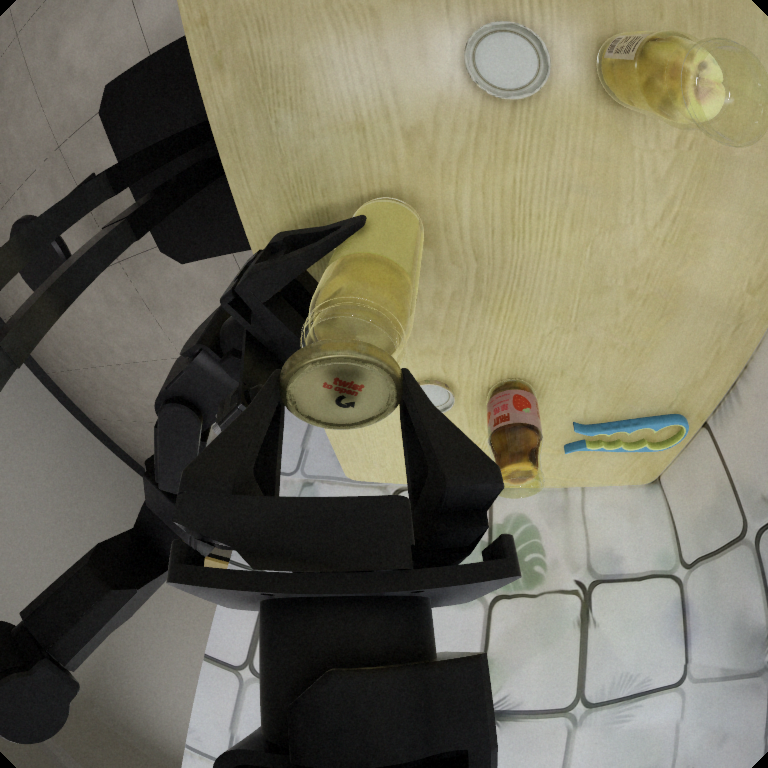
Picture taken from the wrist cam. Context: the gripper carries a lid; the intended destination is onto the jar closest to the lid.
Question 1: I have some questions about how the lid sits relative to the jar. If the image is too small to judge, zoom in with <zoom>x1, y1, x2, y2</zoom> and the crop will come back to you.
<zoom>230, 220, 460, 450</zoom>
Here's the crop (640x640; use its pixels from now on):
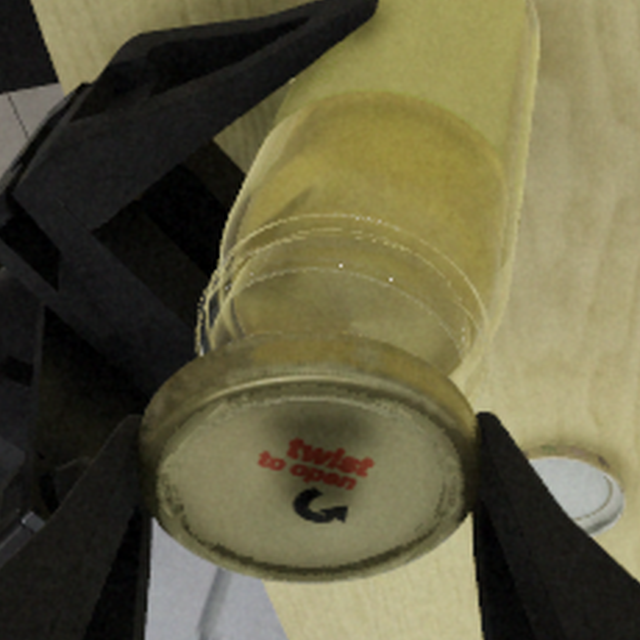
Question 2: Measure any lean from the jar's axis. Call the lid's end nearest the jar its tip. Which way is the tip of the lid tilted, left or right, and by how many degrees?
Left, 11.5 degrees
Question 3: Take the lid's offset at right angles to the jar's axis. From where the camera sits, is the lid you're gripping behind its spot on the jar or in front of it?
Behind
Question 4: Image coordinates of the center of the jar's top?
[334, 374]
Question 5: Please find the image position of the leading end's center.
[310, 453]
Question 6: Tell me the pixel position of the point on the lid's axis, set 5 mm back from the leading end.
[309, 477]
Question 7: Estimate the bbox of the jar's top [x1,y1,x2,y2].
[195, 260, 480, 469]
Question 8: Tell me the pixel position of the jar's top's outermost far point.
[309, 462]
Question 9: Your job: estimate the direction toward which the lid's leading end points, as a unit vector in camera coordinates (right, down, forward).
[-0.07, -0.76, 0.64]
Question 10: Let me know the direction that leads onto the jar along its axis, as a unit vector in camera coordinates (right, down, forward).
[0.14, -0.75, 0.64]
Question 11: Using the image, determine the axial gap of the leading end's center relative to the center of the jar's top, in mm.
16.3 mm
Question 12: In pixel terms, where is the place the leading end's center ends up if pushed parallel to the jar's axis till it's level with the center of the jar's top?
[329, 383]
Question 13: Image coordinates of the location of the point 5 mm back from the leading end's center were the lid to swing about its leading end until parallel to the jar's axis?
[303, 477]
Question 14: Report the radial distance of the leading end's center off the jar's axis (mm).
2.6 mm
